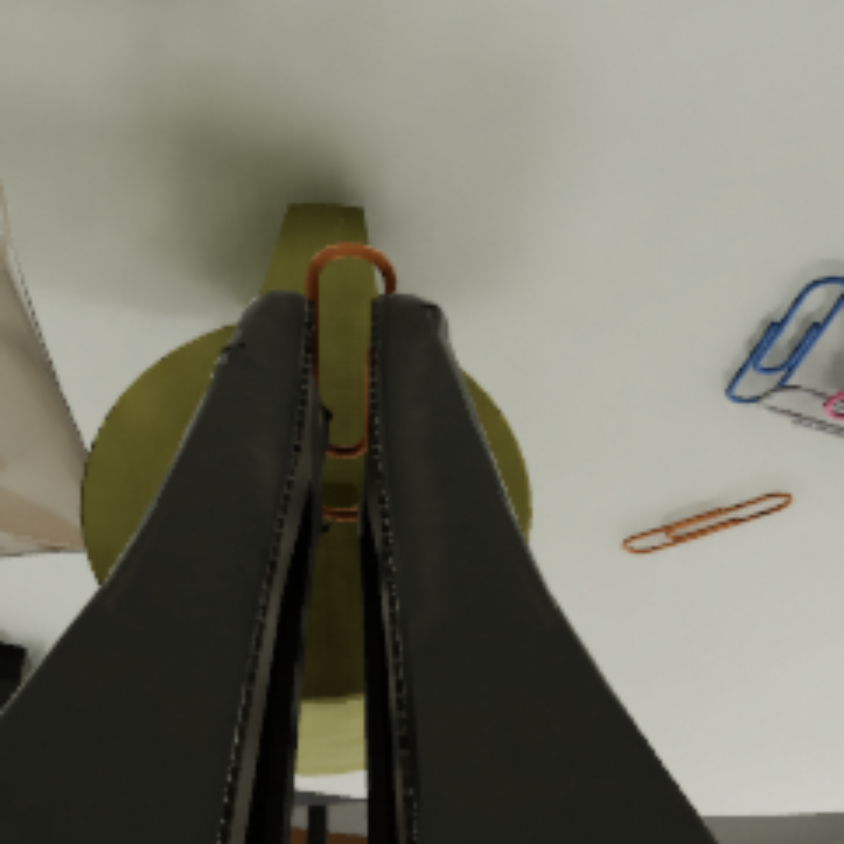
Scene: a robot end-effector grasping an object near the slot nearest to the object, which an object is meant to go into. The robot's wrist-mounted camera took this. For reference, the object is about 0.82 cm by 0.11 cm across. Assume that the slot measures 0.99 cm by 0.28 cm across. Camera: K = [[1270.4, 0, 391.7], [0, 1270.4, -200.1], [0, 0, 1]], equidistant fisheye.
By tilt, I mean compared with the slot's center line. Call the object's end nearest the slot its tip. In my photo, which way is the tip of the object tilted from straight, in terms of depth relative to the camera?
Toward the camera
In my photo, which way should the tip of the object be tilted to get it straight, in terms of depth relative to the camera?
Away from the camera
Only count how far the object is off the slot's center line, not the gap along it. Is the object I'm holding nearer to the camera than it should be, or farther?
It's nearer than it should be.
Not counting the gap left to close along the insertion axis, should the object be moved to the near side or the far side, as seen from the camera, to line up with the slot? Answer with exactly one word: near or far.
far
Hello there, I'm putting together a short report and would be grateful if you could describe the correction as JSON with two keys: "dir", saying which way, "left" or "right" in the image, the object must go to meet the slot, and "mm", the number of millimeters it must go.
{"dir": "left", "mm": 3.1}
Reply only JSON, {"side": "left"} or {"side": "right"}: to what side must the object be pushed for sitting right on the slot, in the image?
{"side": "left"}
